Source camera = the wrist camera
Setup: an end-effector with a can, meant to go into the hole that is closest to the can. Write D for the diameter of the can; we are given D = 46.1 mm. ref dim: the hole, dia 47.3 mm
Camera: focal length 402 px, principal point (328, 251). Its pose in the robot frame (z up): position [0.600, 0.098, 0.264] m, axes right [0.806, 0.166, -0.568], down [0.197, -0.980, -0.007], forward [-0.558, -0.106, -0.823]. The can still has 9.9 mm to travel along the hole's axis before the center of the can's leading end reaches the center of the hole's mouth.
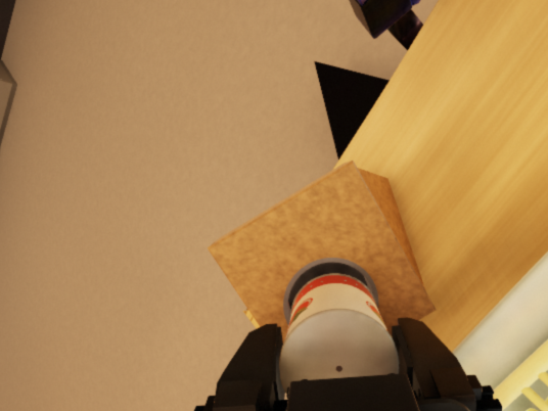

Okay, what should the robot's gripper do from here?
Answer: Swing the can's rear end 4° right, pivoting on its leading end. Move the can 3.2 mm toward the camera. Then slide it straight in.
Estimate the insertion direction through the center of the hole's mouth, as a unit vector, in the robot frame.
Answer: [-0.66, 0.05, -0.75]
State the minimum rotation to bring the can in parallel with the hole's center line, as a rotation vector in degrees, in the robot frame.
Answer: [0, 5, 1]
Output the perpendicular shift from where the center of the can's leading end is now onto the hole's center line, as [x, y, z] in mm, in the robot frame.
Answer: [-0.8, 2.9, 0.9]
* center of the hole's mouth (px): (331, 304)
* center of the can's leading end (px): (334, 315)
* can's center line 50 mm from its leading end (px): (338, 357)
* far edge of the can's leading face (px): (347, 355)
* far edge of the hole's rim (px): (344, 342)
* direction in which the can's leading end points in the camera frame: [-0.01, -0.18, 0.98]
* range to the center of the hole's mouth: 22.2 cm
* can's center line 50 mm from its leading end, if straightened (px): (348, 357)
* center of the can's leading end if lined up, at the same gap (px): (333, 310)
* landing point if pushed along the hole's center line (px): (332, 309)
